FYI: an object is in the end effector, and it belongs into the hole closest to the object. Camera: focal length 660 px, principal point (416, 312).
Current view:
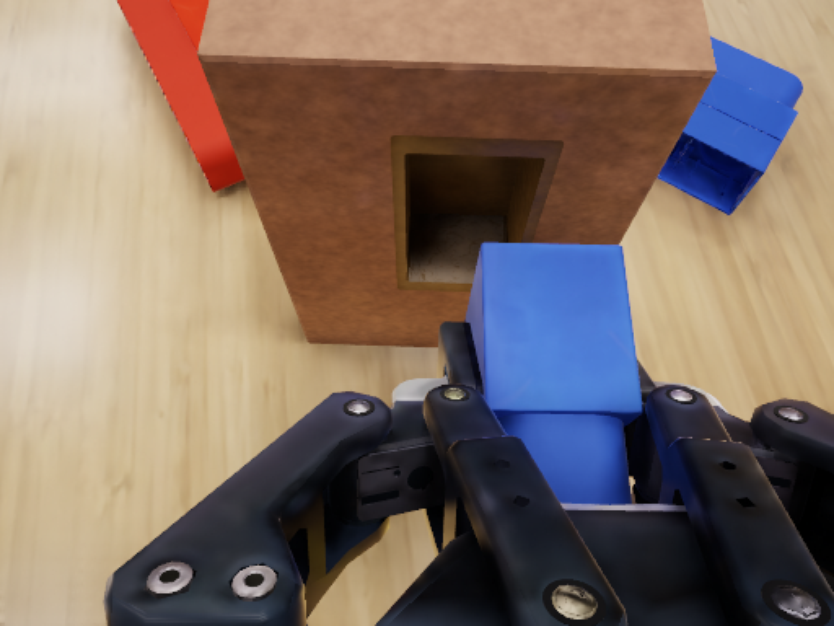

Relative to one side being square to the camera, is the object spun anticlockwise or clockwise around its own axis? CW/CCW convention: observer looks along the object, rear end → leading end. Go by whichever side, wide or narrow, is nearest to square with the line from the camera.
clockwise
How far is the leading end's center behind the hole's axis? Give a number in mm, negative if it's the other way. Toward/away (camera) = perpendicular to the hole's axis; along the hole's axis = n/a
3.7
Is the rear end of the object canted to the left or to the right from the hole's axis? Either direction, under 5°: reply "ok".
ok
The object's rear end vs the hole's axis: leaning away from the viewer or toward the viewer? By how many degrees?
1° away
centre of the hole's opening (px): (464, 229)
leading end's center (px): (528, 302)
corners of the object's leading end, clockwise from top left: (481, 241), (623, 244), (561, 346), (459, 344)
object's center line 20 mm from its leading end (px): (532, 375)
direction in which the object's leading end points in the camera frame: [0.01, -0.92, 0.40]
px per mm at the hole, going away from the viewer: 1.9
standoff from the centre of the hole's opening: 20.7 mm
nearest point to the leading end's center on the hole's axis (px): (464, 297)
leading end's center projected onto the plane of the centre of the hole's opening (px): (525, 234)
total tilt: 1°
